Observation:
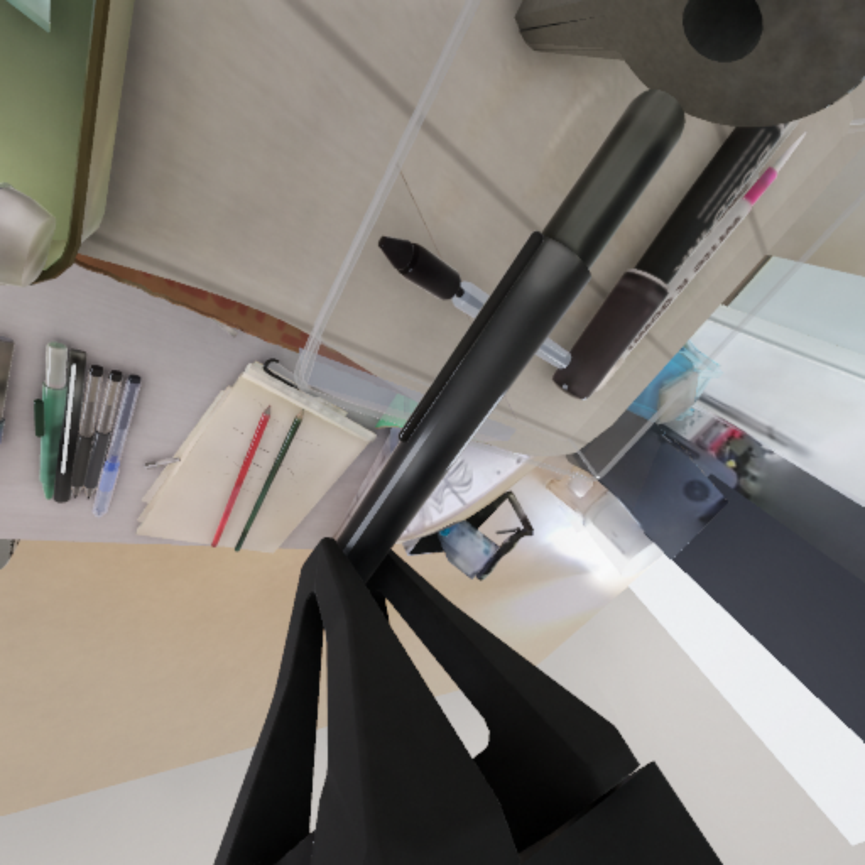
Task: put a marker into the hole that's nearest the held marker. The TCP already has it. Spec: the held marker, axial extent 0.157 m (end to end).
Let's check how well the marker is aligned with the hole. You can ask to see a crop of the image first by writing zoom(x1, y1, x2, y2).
zoom(365, 0, 865, 500)
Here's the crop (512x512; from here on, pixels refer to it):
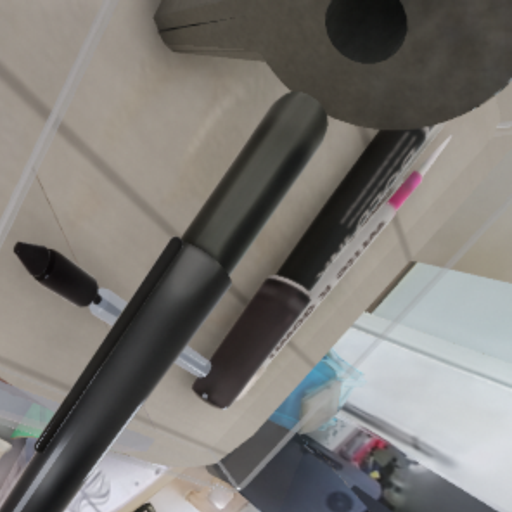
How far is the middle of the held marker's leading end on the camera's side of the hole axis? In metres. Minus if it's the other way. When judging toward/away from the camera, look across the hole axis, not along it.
-0.0072
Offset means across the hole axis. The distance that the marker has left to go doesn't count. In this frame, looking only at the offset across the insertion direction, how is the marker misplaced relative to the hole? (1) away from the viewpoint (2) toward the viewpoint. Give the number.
1
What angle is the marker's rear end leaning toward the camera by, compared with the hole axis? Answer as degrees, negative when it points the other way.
+5
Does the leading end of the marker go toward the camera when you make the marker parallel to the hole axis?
yes
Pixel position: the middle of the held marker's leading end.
(304, 112)
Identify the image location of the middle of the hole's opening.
(364, 26)
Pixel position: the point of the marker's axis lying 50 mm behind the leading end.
(150, 336)
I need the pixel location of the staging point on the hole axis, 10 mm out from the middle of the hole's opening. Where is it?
(318, 93)
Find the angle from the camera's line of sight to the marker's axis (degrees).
59 degrees
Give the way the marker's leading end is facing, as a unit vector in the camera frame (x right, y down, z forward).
[0.54, -0.79, -0.29]
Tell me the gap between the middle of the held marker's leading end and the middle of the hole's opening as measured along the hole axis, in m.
0.0096 m
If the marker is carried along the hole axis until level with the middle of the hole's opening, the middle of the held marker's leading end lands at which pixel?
(343, 55)
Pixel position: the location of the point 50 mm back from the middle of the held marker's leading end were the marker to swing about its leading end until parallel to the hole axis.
(151, 337)
